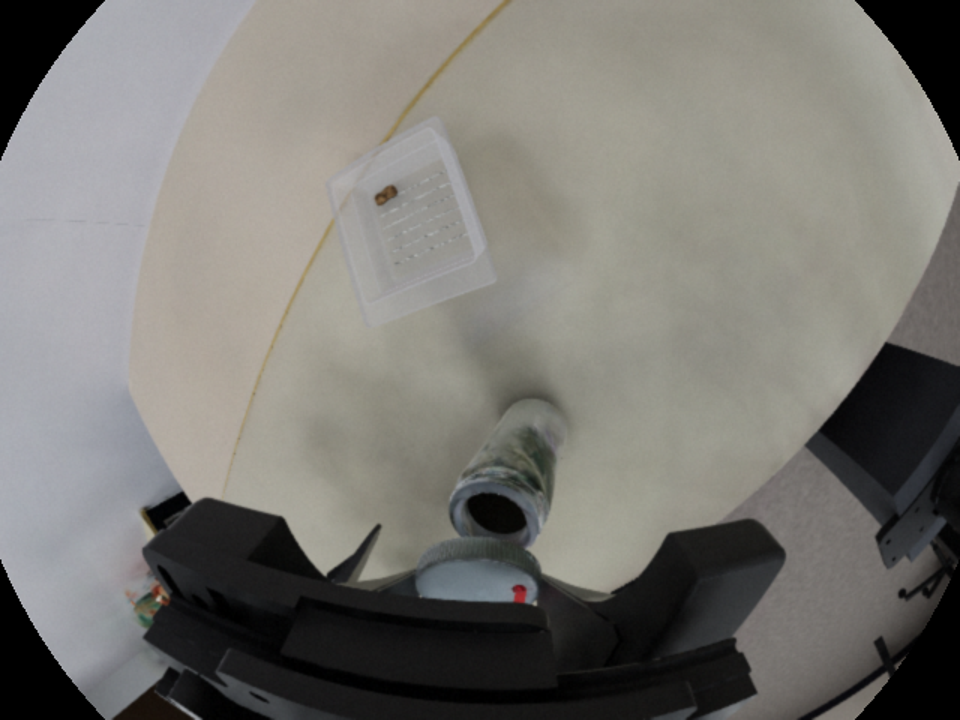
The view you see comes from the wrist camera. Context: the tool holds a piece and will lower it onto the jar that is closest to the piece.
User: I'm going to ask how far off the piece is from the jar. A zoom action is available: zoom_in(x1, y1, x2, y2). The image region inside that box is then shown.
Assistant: zoom_in(360, 420, 580, 640)
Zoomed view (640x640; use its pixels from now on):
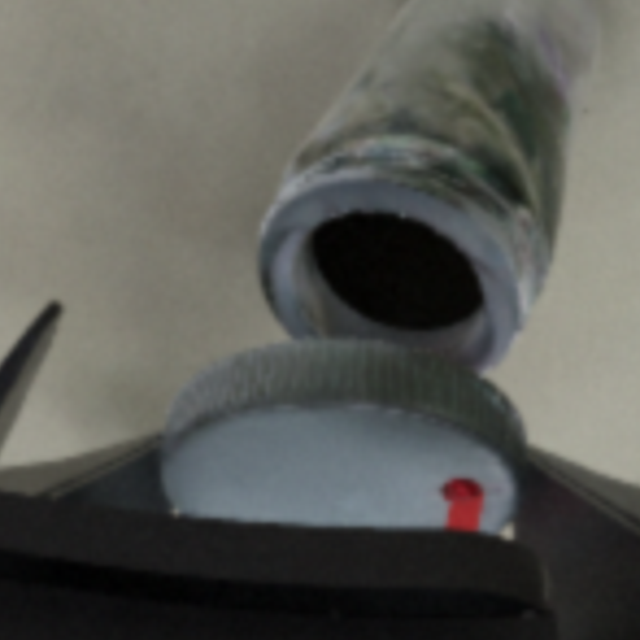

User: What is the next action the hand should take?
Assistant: Swing the piece's rear end 17° left and 6° towards the camera, pivoting on its leading end. Shift the piece 4.2 mm left and 8.7 mm towards the camera. Then guide it straight on.

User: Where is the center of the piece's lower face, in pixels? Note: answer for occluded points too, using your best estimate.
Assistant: (345, 441)

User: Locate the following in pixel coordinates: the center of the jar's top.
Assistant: (385, 293)

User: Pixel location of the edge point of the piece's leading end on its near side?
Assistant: (401, 341)

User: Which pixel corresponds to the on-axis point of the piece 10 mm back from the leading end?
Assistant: (341, 497)

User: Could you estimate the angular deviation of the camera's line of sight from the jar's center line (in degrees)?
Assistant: 41°

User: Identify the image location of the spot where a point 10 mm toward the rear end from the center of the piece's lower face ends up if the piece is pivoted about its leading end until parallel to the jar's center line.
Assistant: (323, 488)

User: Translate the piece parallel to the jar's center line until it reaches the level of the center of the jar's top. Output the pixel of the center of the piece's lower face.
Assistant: (392, 338)
